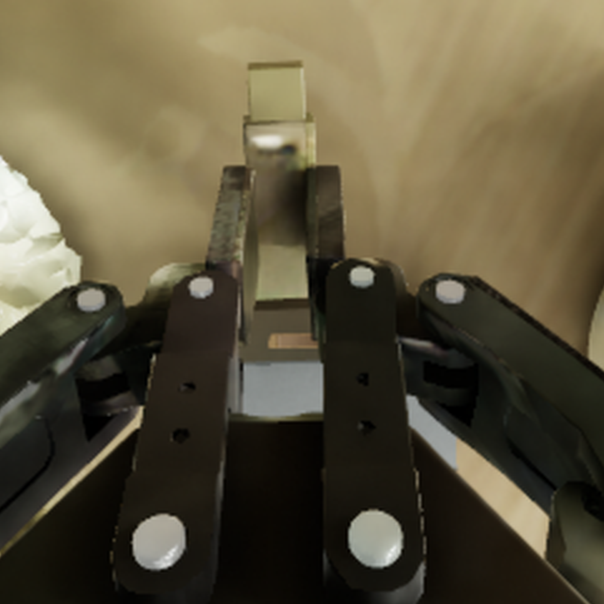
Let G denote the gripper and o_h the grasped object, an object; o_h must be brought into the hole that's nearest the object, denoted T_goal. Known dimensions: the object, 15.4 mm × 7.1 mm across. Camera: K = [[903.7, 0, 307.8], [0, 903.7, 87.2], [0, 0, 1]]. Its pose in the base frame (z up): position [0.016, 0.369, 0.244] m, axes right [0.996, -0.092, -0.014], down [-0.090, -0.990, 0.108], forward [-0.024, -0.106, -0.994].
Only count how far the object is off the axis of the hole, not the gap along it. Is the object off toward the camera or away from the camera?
toward the camera
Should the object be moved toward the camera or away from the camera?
away from the camera
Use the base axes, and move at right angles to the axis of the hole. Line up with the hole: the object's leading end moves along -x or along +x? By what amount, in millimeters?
+x, 4 mm
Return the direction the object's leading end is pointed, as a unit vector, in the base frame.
[-0.06, -0.97, -0.23]
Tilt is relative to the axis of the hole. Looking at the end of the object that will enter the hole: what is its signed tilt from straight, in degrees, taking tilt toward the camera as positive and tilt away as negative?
-13°
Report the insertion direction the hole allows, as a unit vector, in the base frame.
[-0.05, -1.00, 0.00]
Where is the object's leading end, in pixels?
[286, 292]
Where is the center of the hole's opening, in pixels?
[307, 340]
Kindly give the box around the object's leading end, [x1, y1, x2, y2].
[253, 282, 320, 302]
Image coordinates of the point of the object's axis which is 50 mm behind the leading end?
[276, 91]
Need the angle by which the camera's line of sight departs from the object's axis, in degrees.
58°
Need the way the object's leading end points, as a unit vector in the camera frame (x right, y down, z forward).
[0.03, 0.94, 0.33]
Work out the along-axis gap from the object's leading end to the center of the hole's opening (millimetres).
14 mm
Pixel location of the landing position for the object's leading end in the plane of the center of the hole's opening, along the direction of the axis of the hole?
[288, 350]
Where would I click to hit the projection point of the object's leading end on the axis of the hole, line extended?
[305, 283]
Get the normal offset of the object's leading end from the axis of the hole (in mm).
7 mm
